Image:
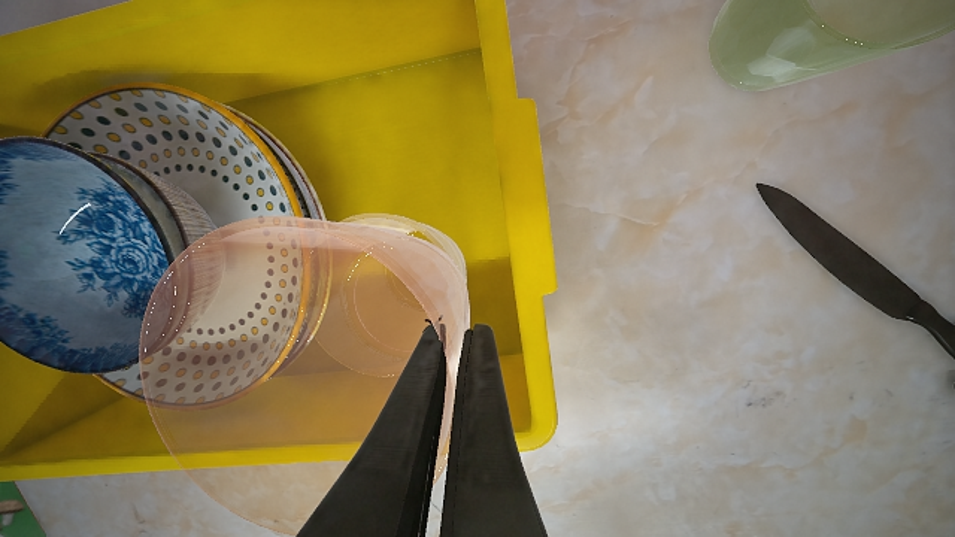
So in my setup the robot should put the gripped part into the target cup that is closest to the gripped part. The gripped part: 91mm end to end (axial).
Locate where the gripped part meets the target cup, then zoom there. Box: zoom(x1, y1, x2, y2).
zoom(220, 117, 640, 537)
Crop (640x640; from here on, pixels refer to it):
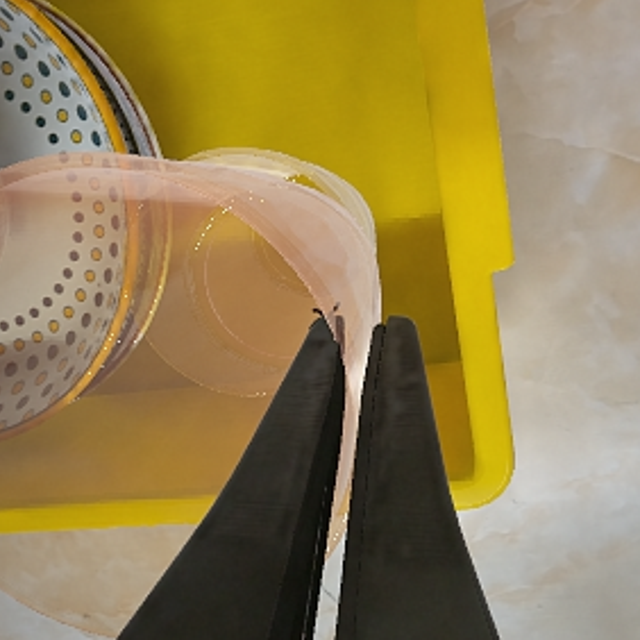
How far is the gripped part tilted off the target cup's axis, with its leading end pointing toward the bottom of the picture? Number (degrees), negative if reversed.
-1
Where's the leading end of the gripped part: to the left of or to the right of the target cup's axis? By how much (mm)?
15.6 mm right
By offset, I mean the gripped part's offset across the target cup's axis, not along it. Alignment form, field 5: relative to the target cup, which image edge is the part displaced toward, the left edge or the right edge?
Right edge
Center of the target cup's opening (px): (240, 276)
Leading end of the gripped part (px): (284, 279)
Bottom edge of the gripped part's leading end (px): (287, 370)
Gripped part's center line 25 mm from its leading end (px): (255, 301)
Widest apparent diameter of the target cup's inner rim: 244 px
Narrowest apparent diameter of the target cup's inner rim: 225 px
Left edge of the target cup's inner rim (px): (126, 273)
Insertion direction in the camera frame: [0.12, -0.15, 0.98]
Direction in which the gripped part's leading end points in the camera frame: [0.12, -0.16, 0.98]
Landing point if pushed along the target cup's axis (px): (286, 277)
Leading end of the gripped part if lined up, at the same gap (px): (237, 278)
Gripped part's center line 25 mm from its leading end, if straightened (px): (255, 300)
